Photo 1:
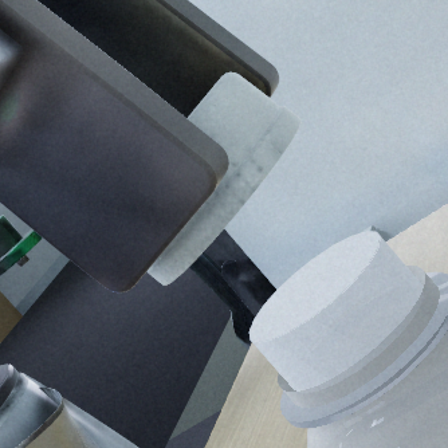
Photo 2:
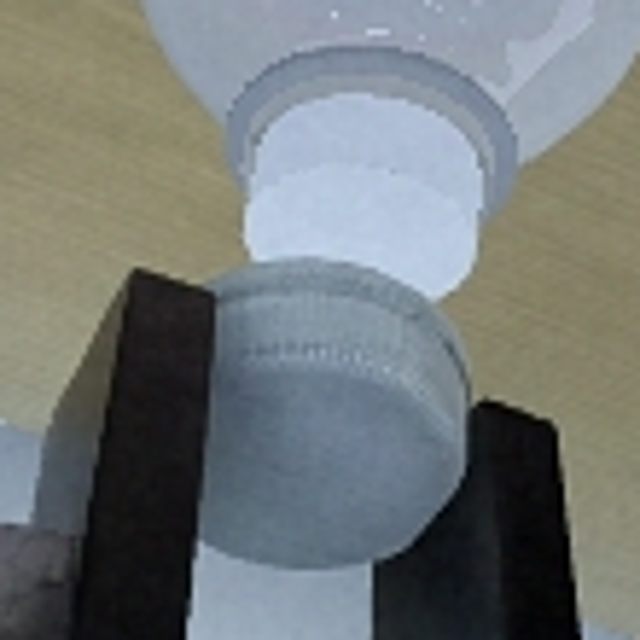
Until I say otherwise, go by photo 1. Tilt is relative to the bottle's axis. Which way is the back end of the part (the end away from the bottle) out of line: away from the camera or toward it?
Away from the camera
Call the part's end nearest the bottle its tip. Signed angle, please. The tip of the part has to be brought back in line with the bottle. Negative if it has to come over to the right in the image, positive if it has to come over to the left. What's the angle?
10°
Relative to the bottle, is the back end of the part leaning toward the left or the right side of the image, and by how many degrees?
Toward the left side, 10 degrees
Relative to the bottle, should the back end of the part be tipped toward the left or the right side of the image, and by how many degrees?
Toward the right side, 10 degrees
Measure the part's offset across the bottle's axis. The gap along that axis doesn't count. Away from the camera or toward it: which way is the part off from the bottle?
toward
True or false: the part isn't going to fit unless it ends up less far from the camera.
False
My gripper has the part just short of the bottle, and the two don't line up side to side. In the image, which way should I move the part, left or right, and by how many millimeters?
Right, 0.8 mm
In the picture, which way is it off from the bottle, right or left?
left
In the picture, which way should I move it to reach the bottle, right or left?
right
